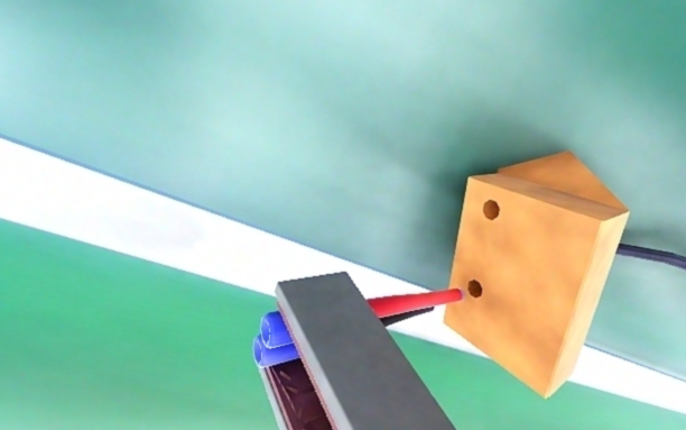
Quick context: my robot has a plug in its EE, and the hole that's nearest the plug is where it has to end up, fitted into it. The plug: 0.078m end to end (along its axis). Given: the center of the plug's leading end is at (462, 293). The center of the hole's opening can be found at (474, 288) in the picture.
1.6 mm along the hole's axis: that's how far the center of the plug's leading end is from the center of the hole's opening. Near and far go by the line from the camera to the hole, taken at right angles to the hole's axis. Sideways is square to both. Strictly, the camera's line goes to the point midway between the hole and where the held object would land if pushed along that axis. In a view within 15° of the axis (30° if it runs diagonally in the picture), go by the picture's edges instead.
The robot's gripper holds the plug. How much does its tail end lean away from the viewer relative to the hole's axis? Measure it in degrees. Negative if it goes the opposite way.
-4
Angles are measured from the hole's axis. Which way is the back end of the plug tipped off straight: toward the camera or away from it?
The back end is tipped toward the camera.
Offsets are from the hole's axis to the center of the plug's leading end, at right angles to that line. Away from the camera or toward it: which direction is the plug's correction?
Toward the camera.
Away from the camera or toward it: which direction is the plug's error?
Away from the camera.
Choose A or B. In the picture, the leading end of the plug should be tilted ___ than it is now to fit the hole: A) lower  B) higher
B
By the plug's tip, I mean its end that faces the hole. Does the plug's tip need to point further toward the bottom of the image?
No
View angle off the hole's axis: 43°
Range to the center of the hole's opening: 14.3 cm
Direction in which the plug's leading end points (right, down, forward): [0.75, -0.01, 0.67]
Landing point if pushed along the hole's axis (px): (464, 292)
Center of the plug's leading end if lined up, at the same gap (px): (472, 289)
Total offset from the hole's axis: 5.8 mm
